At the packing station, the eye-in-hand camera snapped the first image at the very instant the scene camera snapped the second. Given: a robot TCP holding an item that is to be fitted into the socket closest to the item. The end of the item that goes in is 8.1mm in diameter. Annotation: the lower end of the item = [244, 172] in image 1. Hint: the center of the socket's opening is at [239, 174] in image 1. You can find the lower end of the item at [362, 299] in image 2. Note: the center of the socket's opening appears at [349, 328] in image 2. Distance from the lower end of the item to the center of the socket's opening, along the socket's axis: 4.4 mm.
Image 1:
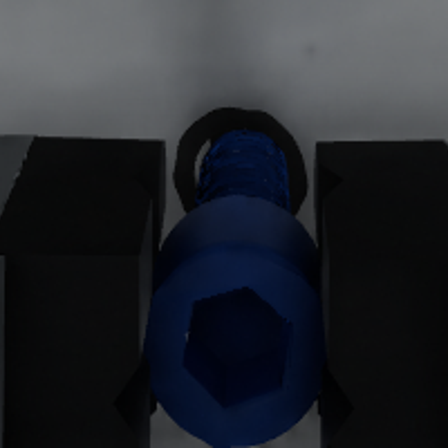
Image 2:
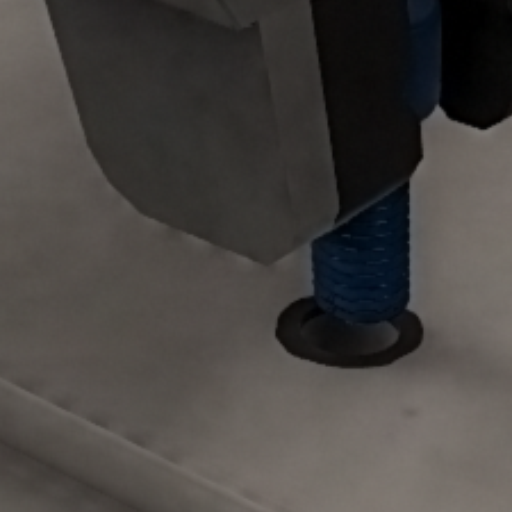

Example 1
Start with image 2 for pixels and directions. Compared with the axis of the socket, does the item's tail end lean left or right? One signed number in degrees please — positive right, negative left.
+1

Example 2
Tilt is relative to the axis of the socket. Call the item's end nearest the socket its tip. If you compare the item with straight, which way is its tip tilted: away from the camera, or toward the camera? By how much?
Away from the camera, 6 degrees

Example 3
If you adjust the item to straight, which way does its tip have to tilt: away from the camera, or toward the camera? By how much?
Toward the camera, 6 degrees

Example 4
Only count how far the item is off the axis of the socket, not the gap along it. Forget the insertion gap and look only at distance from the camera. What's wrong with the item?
Too close to the camera.
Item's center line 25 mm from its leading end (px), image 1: [236, 321]
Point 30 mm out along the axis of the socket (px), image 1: [200, 394]
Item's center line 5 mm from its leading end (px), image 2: [360, 251]
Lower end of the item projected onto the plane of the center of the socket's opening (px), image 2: [365, 341]
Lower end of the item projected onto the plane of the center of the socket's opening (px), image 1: [247, 149]

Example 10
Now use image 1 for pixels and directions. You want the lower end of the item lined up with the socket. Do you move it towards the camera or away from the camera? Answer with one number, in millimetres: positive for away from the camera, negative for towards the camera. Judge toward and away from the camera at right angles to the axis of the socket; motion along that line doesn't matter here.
+2
